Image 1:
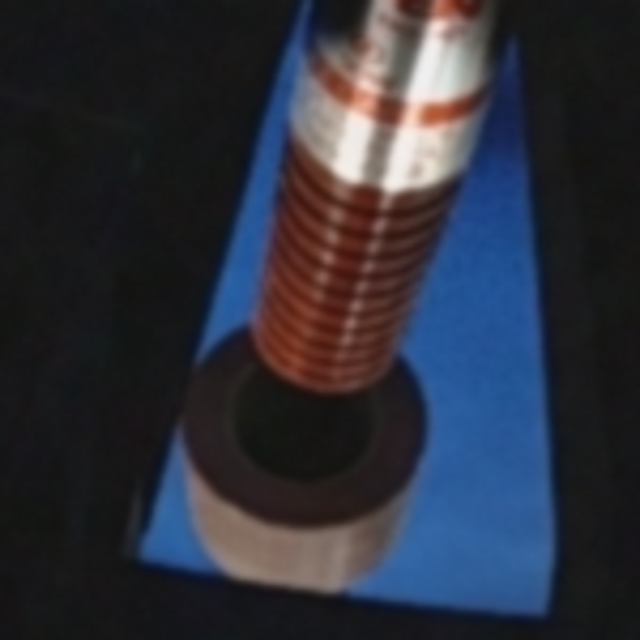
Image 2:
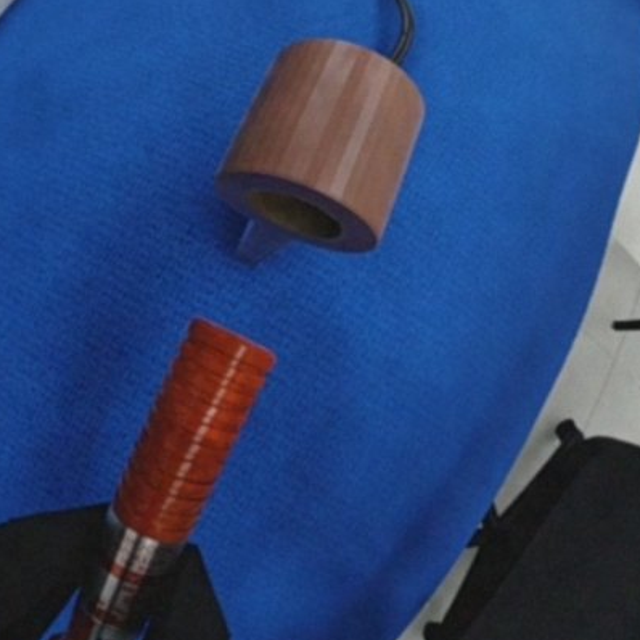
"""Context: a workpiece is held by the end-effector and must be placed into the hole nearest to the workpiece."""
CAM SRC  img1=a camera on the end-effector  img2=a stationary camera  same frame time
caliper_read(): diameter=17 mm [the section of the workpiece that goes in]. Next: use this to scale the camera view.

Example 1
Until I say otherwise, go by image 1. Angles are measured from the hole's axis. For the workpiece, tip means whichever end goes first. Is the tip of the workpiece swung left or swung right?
It's swung left.
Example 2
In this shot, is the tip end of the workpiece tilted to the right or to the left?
It's tilted to the left.
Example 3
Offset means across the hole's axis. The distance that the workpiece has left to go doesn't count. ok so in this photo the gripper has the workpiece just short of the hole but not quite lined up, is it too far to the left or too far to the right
too far to the right
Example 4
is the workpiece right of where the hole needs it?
yes
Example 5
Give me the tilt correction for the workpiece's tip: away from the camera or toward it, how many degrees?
Away from the camera, 2°
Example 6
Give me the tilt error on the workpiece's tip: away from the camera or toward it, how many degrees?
Toward the camera, 2°
